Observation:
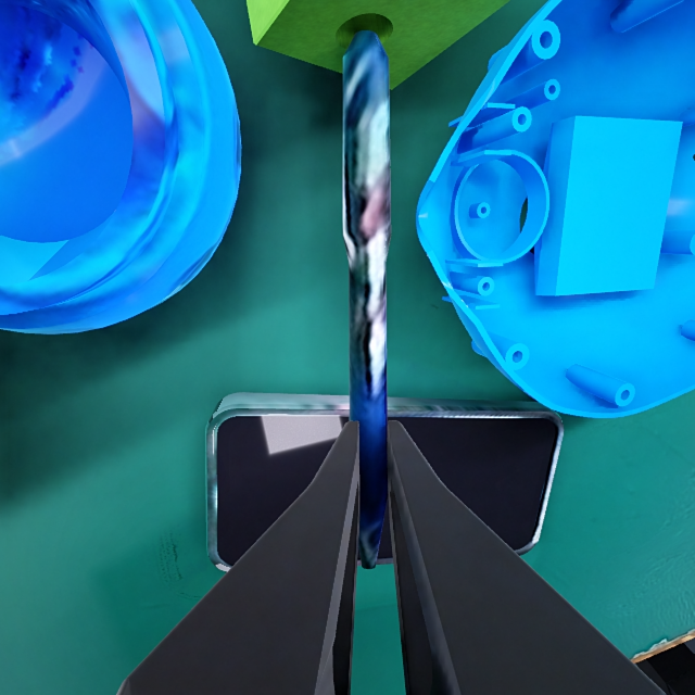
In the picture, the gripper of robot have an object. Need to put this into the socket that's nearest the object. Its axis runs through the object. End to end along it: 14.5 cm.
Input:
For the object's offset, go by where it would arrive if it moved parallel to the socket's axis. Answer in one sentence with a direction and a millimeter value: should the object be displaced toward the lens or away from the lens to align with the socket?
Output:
It should be displaced 1.9 mm away from the lens.
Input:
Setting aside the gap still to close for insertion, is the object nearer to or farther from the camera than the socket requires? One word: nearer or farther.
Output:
nearer
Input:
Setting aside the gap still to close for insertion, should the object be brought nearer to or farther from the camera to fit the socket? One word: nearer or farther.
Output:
farther
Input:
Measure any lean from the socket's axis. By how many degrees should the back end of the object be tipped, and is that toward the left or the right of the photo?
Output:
9°, toward the right.
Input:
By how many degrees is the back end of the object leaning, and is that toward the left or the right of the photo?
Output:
9°, toward the left.
